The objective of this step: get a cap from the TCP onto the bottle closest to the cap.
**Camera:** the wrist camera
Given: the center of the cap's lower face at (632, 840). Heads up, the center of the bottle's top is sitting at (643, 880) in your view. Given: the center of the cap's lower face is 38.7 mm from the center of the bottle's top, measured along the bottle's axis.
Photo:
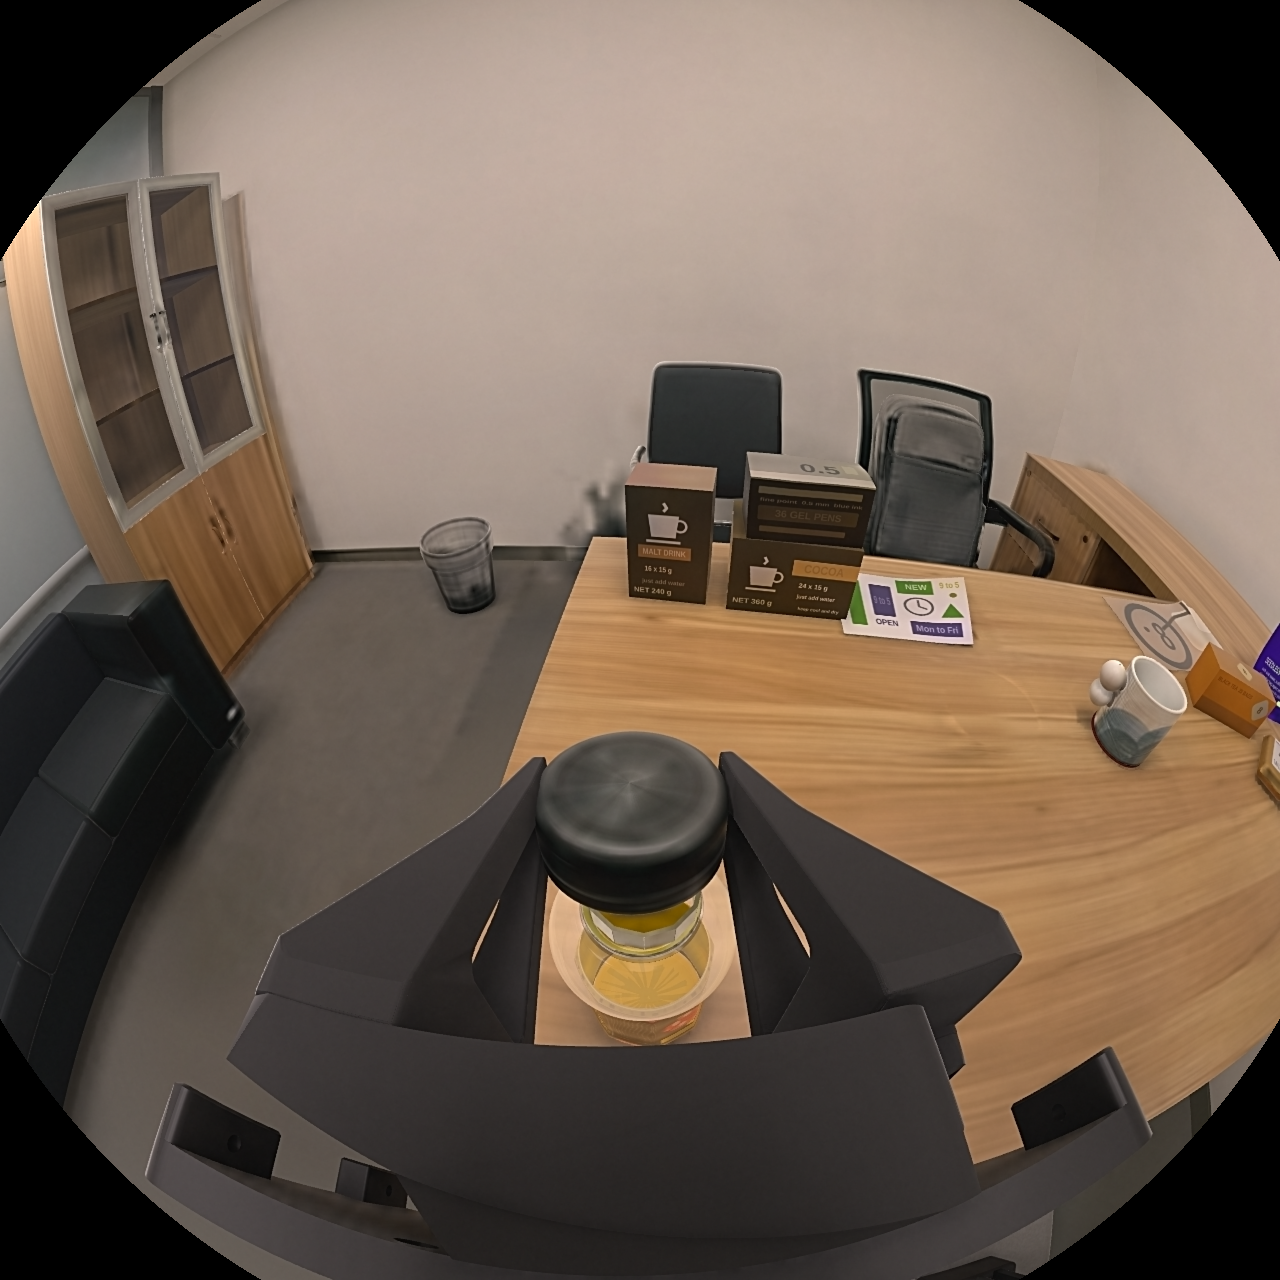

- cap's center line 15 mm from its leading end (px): (629, 793)
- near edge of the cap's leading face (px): (635, 916)
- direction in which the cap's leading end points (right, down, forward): [0.02, 0.89, 0.45]
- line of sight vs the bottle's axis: 22.1 deg
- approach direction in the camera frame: [0.02, 0.75, 0.66]
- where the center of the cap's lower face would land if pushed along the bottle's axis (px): (636, 898)
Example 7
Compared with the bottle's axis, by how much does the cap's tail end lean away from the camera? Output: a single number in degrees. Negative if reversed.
14.4
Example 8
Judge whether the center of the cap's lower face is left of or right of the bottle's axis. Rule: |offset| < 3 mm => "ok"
ok
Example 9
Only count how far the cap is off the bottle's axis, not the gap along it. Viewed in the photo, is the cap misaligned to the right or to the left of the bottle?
Left
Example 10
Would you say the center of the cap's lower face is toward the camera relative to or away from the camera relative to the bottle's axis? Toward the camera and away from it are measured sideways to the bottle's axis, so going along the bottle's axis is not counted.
toward
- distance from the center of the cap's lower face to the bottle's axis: 6 mm
